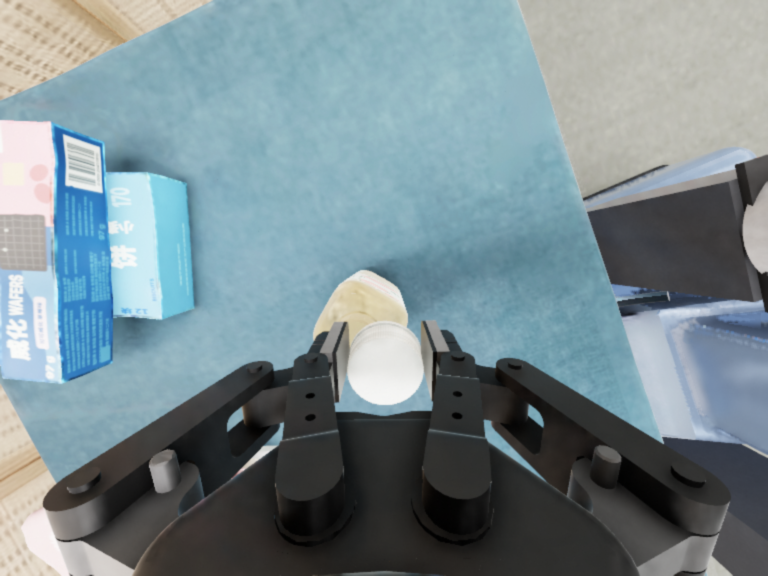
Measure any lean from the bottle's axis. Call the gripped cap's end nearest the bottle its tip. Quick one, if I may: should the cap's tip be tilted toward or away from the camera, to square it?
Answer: Away
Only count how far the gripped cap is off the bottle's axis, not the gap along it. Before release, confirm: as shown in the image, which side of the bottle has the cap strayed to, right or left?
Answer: Right
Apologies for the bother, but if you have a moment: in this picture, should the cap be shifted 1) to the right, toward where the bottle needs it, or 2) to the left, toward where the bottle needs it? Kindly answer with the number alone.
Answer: 2
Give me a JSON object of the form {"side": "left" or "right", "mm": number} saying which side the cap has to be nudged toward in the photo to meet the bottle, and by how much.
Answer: {"side": "left", "mm": 18}
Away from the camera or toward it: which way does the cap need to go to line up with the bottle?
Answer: away
